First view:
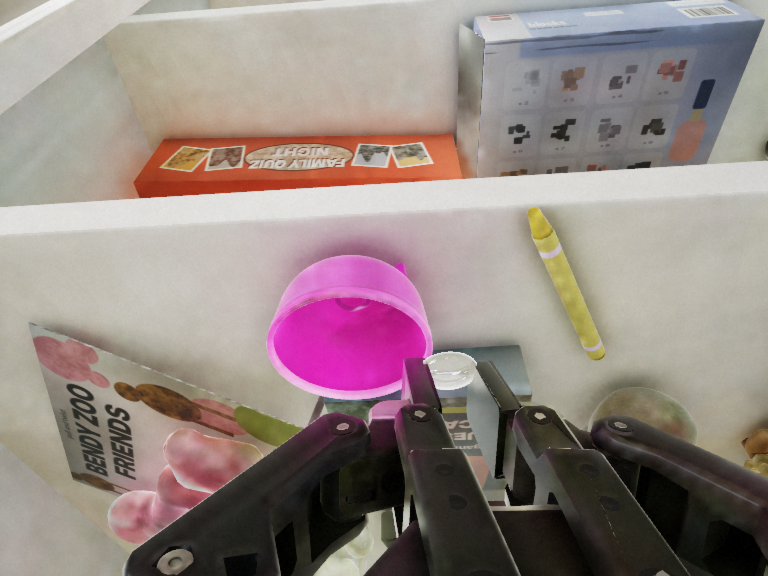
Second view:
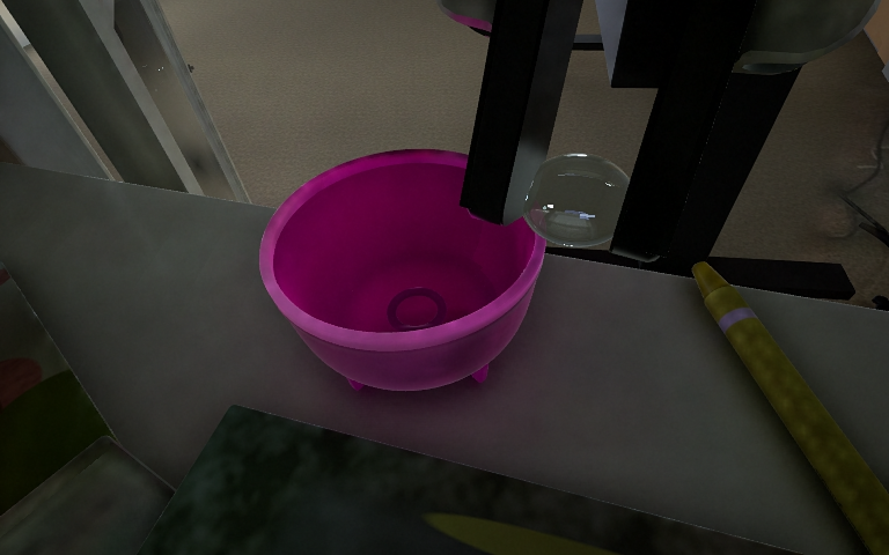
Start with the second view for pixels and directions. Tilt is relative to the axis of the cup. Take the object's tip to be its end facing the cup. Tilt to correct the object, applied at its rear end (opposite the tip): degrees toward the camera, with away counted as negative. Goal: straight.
-10.6°
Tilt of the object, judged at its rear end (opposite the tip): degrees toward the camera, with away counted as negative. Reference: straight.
10.6°
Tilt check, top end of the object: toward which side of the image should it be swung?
Right
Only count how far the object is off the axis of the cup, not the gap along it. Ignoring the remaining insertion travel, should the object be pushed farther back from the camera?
Yes.
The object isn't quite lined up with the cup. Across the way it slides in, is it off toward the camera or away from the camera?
toward
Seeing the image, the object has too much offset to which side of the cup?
The right
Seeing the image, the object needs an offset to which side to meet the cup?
The left
